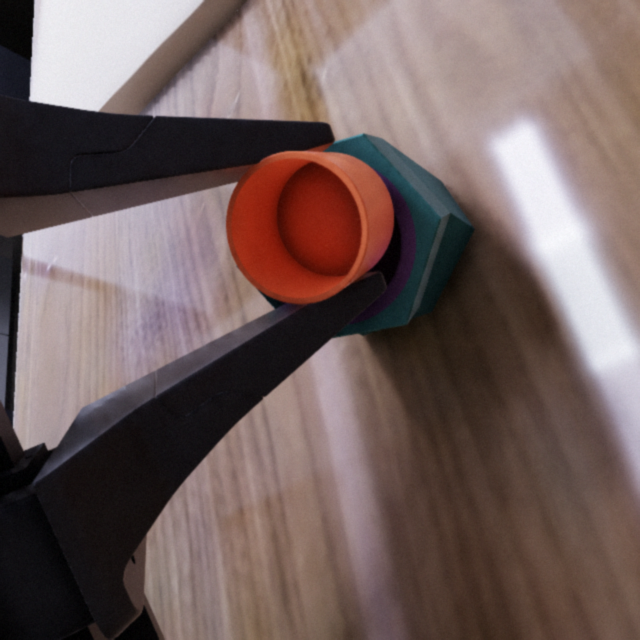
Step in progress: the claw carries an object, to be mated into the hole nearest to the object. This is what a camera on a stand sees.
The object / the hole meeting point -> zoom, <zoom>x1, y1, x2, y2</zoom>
<zoom>130, 40, 520, 430</zoom>
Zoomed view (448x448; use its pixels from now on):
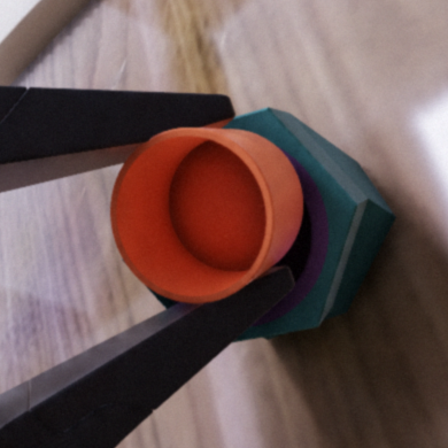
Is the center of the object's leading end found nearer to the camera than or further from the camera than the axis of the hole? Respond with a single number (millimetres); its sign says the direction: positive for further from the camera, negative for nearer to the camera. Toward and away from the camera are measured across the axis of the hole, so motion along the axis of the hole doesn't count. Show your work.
Leading end at [233, 204], hole at [232, 234]
Gap along the axis ≈ 1.6 mm
Pushed straight in, it lands at [235, 203]
Its miss has a component of 12.0 px nearer to the camera
Scale that way ≈ 4.83 px/mm
Offset = 12.0 / 4.83 = 2.5 mm
So: -2.5
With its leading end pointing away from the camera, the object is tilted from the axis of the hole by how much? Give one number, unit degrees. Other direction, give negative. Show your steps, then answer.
If it were straight, the object would be seen about 16° from end-on
It's seen about 18° from end-on
Its tail end leans 18 - 16 = 2° further from the camera, so its leading end points nearer to the camera
So: -2
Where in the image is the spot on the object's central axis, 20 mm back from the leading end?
[199, 215]
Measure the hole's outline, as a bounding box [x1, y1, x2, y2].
[157, 152, 311, 312]
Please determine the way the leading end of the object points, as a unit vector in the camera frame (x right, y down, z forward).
[0.31, -0.24, 0.92]
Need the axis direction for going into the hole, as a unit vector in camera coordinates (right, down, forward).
[0.29, -0.22, 0.93]
